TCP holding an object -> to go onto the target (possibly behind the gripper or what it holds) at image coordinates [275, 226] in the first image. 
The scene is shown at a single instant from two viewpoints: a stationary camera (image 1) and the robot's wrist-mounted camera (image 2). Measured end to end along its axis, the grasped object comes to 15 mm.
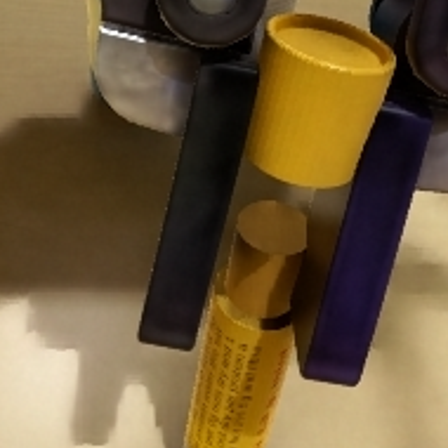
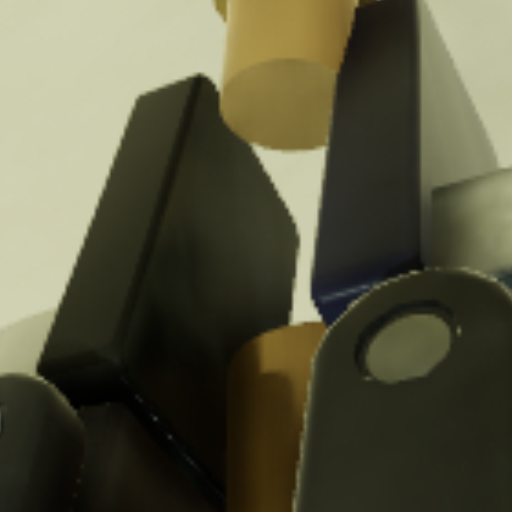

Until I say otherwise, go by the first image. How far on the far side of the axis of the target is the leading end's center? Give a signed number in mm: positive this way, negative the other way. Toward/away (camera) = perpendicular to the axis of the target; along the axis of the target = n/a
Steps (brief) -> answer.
The first image: leading end at (297, 151), target at (275, 226)
The second image: leading end at (327, 371), target at (290, 107)
Let g be the gap along the axis, d the offset away from the first image's camera, and s the offset to the right in the first image
s ≈ 0.5 mm
In the first image it looks 9.3 mm out along the axis: 0.76 g + 0.65 d = 9.3
In the second image it looks 20.0 mm out along the axis: 0.76 g - 0.62 d - 0.21 s = 20.0
Solving: g = 19.5 mm, d = -8.5 mm
Answer: -8.5
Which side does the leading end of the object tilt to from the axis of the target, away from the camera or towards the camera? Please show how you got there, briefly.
If it were straight, the object would be seen about 56° from end-on
It's seen about 59° from end-on
Its tail end leans 59 - 56 = 3° away from the camera, so its leading end points towards the camera
Answer: towards
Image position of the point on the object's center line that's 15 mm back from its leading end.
(331, 41)
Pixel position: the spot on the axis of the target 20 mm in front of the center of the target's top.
(302, 114)
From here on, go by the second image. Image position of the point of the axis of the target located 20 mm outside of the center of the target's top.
(285, 324)
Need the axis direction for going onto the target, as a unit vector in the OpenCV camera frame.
[-0.03, -0.73, 0.68]
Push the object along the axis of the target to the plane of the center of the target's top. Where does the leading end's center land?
(326, 167)
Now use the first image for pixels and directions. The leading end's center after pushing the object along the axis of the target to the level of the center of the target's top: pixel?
(269, 268)
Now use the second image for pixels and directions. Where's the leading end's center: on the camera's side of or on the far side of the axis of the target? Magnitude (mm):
far side, 7.9 mm
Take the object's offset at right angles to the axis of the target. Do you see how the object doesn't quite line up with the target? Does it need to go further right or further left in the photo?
It needs to go further left.
